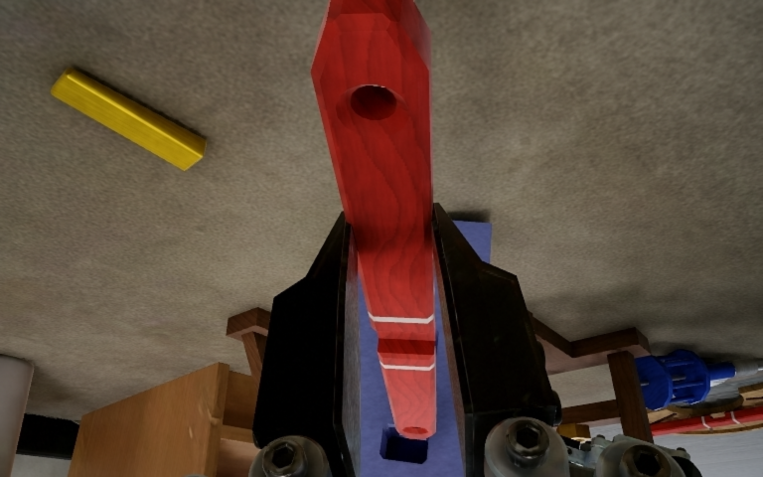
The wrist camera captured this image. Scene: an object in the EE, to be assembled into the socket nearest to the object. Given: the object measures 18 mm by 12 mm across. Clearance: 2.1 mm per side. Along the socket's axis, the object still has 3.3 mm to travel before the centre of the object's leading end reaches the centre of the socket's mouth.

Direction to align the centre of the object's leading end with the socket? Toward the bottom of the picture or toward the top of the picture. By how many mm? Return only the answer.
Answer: down, 6.8 mm
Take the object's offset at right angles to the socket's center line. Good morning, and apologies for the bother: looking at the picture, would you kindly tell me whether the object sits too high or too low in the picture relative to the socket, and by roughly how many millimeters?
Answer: Too high, by 6.8 mm
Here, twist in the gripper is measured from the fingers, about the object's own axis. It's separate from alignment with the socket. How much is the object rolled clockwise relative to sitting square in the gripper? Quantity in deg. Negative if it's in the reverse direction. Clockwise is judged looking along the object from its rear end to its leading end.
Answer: 8.1
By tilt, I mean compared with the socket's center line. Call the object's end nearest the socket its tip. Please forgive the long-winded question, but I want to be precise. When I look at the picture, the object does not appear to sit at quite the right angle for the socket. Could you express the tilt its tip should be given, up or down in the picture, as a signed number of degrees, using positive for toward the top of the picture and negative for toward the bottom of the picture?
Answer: +2.7°
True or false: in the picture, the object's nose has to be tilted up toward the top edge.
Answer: True
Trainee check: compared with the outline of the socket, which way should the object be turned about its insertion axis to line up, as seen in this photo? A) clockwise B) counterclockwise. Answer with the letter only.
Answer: A
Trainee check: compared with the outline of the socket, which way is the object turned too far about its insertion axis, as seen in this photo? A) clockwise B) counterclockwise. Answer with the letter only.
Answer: B
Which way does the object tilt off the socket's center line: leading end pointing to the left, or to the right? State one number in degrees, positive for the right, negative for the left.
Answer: 0.1
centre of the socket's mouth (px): (404, 443)
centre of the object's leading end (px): (417, 426)
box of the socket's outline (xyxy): [378, 423, 429, 464]
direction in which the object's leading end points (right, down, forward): [0.08, 0.54, 0.84]
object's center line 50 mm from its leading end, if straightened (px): (413, 399)
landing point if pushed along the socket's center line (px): (417, 428)
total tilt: 2.7 degrees
